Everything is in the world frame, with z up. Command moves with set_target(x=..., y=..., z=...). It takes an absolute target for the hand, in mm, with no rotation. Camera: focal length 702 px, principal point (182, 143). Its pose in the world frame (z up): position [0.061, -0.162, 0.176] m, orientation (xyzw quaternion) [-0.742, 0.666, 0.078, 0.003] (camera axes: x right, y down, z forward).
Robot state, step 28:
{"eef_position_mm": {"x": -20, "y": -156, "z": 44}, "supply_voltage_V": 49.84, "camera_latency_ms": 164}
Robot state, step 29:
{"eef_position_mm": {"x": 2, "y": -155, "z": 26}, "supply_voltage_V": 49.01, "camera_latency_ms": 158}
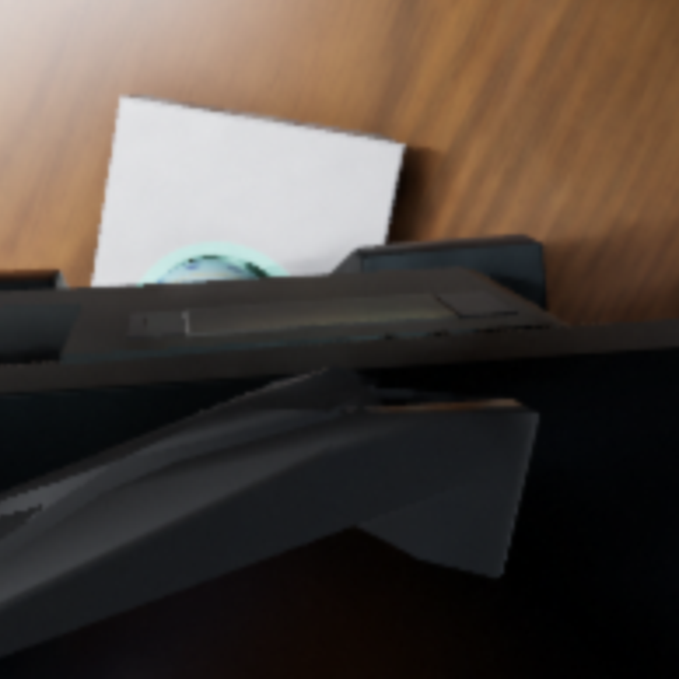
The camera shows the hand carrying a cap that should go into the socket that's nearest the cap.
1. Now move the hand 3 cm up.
set_target(x=2, y=-155, z=56)
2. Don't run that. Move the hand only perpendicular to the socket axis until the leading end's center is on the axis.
set_target(x=0, y=-157, z=26)
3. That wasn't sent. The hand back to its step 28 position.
set_target(x=-20, y=-156, z=44)
